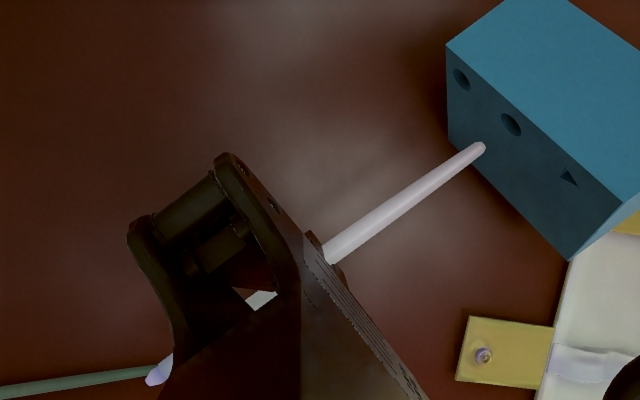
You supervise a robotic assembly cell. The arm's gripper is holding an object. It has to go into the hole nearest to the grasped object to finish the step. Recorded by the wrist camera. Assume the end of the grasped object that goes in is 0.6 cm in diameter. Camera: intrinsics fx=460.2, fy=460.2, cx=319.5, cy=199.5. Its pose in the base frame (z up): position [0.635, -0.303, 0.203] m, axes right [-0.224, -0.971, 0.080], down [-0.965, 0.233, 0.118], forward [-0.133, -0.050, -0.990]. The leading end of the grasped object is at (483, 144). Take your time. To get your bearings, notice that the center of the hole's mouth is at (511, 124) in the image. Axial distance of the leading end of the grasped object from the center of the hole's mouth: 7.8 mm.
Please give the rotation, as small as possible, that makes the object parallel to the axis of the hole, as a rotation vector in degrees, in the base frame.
[6, 2, 0]
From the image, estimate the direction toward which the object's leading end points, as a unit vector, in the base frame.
[0.40, -0.91, 0.11]
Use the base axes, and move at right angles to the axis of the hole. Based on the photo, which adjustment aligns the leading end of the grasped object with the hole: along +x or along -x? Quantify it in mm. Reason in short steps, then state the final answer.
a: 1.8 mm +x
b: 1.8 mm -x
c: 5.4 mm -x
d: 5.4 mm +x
Move toward the bottom of the picture ≈ 0.1 mm, along [-0.89, -0.38, 0.25]
Move to the far side ≈ -8.0 mm, along [-0.23, -0.10, -0.97]
x: 0.1 × -0.89 + -8.0 × -0.23 = 1.8 mm
=> a
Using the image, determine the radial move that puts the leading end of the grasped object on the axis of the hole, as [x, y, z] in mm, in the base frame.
[1.7, 0.7, 7.8]
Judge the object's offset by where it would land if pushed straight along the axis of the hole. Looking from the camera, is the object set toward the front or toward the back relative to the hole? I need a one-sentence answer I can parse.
It is set toward the back.
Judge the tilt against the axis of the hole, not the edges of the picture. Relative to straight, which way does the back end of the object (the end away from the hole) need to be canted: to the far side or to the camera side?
Camera side
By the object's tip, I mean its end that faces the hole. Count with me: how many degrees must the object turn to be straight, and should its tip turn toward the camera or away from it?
6 degrees, away from the camera.
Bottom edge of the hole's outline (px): (520, 136)
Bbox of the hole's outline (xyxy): [500, 113, 521, 136]
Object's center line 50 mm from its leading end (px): (359, 232)
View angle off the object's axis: 77°
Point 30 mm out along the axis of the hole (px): (433, 182)
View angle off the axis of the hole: 67°
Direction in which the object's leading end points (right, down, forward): [0.80, -0.59, -0.11]
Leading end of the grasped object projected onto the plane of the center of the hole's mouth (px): (502, 130)
